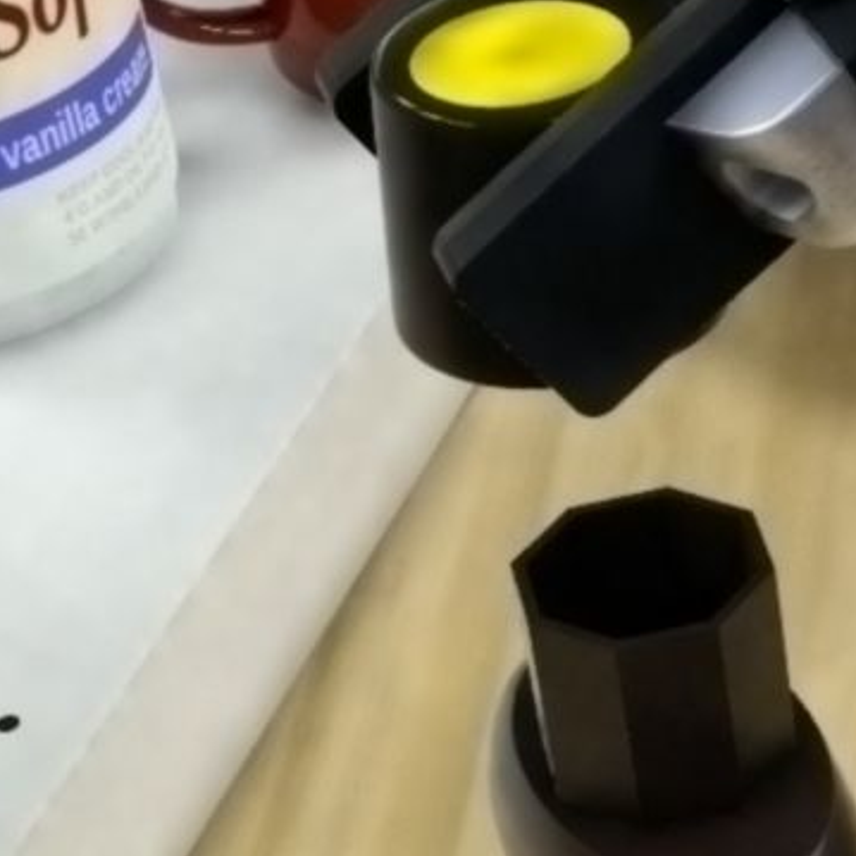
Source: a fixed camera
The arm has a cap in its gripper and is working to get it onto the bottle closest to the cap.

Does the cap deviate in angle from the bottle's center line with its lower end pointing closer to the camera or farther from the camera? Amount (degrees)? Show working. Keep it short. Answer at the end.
Lower end at x=566, y=296
20 mm back along its center line: x=537, y=103
If it were straight, that would be at x=536, y=105
The difference has a component of 1.2 px farther from the camera
At about 5.42 px/mm, that's 1.2 / 5.42 = 0.2 mm
Its tail end leans asin(0.2 / 20) = 1° that way, so its lower end points closer to the camera
So: 1 degree closer

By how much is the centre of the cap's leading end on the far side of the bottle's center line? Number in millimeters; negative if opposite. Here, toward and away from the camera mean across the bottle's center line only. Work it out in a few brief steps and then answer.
Lower end at x=566, y=296, bottle at x=642, y=566
Gap along the axis ≈ 32.1 mm
Pushed straight on, it lands at x=611, y=574
Its miss has a component of 3.9 px closer to the camera
Scale that way ≈ 6.04 px/mm
Offset = 3.9 / 6.04 = 0.6 mm
So: -0.6
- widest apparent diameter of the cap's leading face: 347 px
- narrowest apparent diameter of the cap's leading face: 179 px
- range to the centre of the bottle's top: 34.1 cm
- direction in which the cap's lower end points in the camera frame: [0.10, 0.80, 0.59]
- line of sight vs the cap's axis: 59 degrees
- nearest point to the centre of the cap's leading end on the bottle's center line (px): x=599, y=287
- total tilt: 1 degree
